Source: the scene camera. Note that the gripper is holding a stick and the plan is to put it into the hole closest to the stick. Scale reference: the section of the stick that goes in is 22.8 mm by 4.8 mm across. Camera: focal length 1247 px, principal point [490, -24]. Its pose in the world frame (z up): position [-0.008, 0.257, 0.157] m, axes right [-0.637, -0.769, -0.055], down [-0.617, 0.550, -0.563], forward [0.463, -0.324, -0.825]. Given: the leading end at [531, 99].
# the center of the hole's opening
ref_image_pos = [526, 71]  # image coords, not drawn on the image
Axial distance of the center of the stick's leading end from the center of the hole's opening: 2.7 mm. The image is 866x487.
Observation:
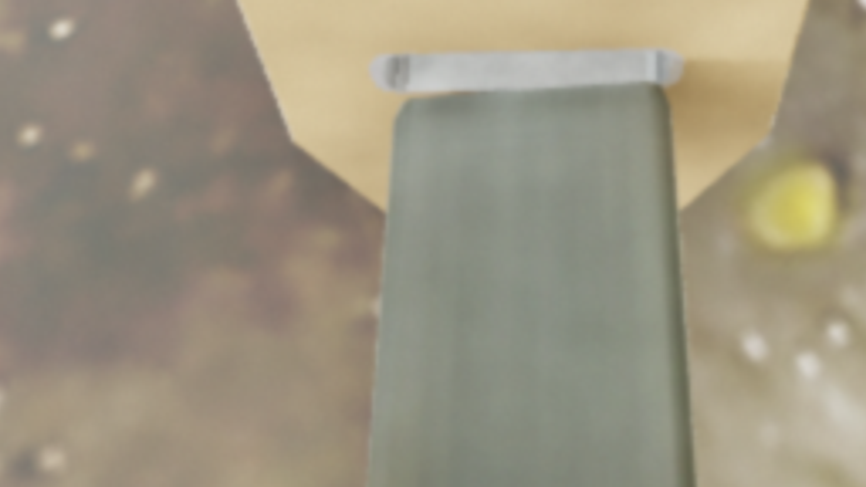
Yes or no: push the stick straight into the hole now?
No. Roll the stick 8° clockwise, as seen from its rear end. Then slide it straight in.

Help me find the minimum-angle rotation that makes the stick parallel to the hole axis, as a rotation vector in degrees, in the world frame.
[0, 0, 1]

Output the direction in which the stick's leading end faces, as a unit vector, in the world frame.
[0.76, -0.65, 0.00]

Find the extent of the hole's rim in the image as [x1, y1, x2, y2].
[377, 50, 673, 92]

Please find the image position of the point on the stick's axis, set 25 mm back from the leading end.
[530, 410]

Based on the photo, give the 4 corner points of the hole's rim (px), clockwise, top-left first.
[377, 55], [673, 50], [668, 86], [386, 92]

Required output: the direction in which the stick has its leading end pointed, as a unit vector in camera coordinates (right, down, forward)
[0.02, -0.83, 0.56]

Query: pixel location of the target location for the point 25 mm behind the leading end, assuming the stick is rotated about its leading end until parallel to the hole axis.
[534, 409]

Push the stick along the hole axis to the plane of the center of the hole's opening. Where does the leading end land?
[530, 71]
